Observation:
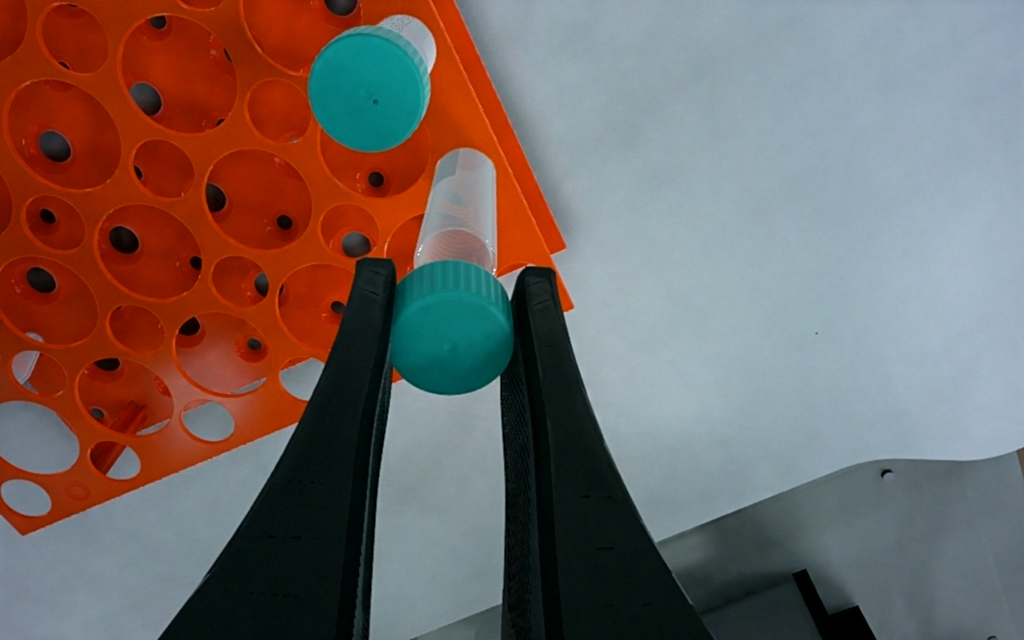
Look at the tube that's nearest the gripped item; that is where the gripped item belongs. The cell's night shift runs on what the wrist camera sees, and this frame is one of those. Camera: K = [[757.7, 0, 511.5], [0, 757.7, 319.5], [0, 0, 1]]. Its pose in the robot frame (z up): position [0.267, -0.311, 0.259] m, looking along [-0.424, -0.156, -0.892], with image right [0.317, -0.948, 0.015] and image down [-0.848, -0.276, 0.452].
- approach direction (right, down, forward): [-0.01, -0.45, 0.89]

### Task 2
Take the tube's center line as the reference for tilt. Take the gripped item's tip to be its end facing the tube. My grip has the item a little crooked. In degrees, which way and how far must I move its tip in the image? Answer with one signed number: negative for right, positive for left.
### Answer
-4.7°

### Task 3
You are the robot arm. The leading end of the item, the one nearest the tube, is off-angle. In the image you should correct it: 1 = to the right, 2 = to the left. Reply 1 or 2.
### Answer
1

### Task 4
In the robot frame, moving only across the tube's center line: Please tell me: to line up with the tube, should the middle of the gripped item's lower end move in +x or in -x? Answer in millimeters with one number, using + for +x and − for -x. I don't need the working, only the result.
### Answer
0

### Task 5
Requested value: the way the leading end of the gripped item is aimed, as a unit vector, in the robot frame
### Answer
[0.08, 0.10, -0.99]

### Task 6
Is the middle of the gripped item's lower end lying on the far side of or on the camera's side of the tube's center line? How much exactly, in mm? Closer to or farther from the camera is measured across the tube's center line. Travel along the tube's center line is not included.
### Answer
0 mm

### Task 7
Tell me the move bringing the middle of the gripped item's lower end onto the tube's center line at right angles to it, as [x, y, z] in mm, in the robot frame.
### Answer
[0.3, 0.2, 0.0]
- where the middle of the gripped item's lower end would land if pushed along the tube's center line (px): x=456, y=265
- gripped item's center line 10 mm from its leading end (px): x=450, y=345
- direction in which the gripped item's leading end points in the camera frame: [-0.08, -0.54, 0.84]
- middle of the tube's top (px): x=455, y=263

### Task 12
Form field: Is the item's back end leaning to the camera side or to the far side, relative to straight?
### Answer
The back end leans 5.5° to the far side.

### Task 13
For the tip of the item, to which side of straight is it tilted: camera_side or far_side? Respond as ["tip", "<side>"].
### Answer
["tip", "camera_side"]

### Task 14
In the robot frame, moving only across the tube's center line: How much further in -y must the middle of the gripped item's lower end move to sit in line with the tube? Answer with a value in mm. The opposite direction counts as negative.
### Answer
0
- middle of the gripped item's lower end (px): x=449, y=312
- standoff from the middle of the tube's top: 21 mm
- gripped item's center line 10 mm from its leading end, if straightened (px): x=446, y=339
